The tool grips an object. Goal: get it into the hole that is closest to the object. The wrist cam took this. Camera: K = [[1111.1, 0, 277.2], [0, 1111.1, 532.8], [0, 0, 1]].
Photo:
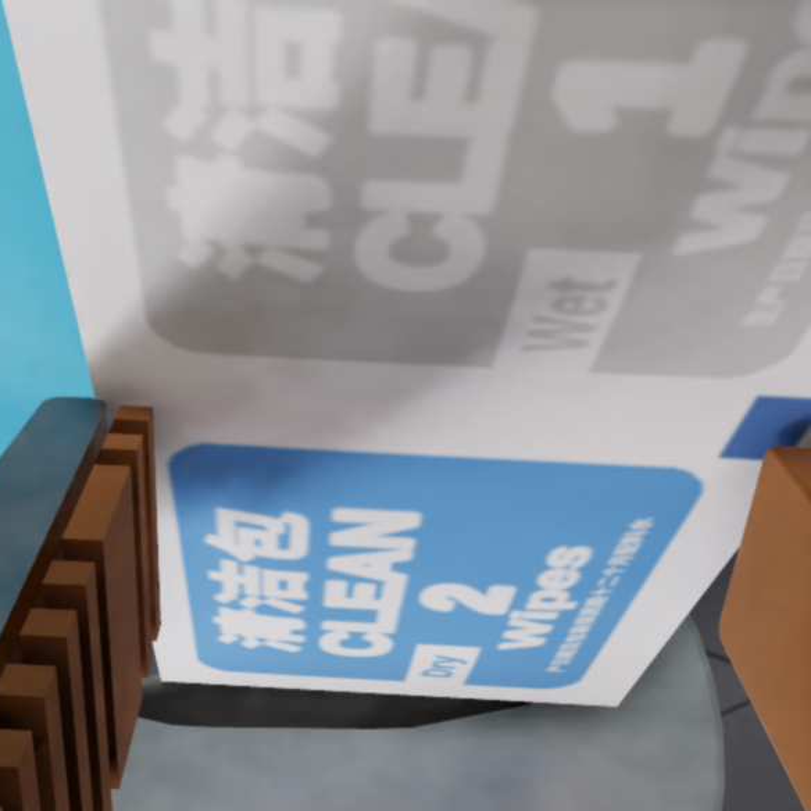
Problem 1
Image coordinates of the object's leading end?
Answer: (388, 692)
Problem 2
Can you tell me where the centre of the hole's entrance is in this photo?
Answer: (292, 698)
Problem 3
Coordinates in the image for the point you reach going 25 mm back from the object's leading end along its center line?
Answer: (416, 577)
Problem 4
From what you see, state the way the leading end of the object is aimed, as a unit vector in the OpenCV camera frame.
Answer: [0.00, 0.49, 0.87]
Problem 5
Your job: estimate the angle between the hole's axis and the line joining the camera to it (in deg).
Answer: 27
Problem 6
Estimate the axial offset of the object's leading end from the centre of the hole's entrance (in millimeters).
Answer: 6.0
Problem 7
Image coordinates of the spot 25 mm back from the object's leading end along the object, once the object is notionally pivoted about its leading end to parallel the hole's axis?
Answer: (379, 551)
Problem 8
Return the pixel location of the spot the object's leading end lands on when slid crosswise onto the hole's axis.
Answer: (286, 671)
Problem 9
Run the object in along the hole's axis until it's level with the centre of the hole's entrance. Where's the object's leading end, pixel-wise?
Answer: (389, 719)
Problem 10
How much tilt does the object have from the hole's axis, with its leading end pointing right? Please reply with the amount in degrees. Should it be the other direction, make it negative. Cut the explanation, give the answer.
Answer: -6
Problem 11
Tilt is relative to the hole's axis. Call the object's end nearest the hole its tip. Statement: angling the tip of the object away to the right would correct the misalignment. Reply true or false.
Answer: true
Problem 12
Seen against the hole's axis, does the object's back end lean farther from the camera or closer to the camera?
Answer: Closer
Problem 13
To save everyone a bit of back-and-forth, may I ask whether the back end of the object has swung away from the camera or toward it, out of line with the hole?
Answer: Toward
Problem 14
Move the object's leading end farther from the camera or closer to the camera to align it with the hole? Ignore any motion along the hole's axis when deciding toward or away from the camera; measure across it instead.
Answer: Farther
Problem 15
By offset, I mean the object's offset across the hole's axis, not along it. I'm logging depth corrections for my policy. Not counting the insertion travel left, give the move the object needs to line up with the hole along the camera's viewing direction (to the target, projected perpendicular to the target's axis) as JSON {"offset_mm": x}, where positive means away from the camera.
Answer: {"offset_mm": 3.8}
